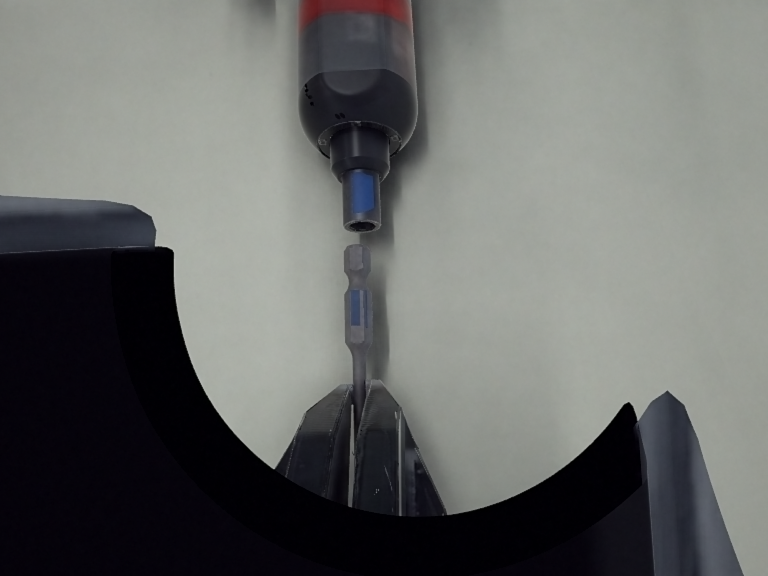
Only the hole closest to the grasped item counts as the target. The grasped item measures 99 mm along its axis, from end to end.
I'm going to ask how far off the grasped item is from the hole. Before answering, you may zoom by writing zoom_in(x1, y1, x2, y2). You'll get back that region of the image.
zoom_in(270, 180, 460, 370)
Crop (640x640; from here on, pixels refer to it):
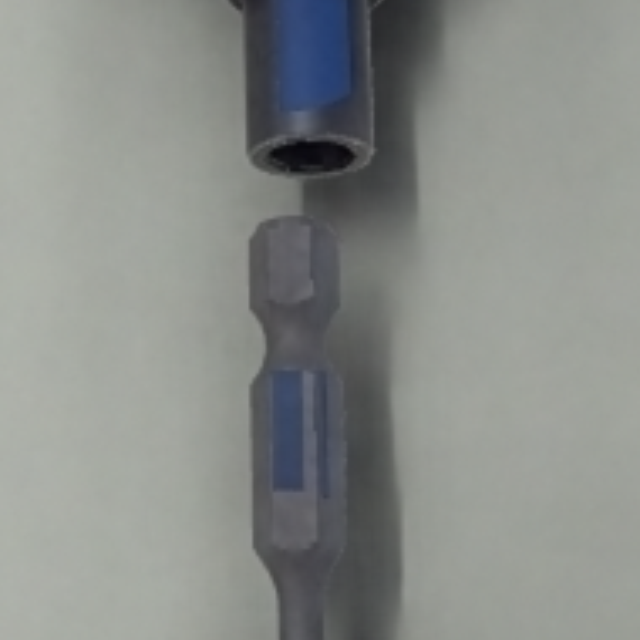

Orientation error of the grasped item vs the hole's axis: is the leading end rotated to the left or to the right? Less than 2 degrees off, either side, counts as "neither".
neither

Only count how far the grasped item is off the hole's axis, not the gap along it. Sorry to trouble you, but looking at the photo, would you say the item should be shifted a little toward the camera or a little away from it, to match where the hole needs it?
away

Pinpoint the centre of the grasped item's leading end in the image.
(293, 225)

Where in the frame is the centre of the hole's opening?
(311, 157)

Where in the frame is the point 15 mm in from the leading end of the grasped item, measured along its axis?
(296, 412)

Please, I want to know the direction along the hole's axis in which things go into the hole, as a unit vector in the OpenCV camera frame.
[-0.04, -0.97, 0.22]

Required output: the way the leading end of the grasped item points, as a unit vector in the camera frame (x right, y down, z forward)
[-0.03, -0.98, 0.21]

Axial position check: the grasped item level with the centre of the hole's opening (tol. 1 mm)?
no

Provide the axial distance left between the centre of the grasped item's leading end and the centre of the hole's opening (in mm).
6

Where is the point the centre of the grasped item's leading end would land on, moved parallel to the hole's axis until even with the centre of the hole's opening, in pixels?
(290, 150)
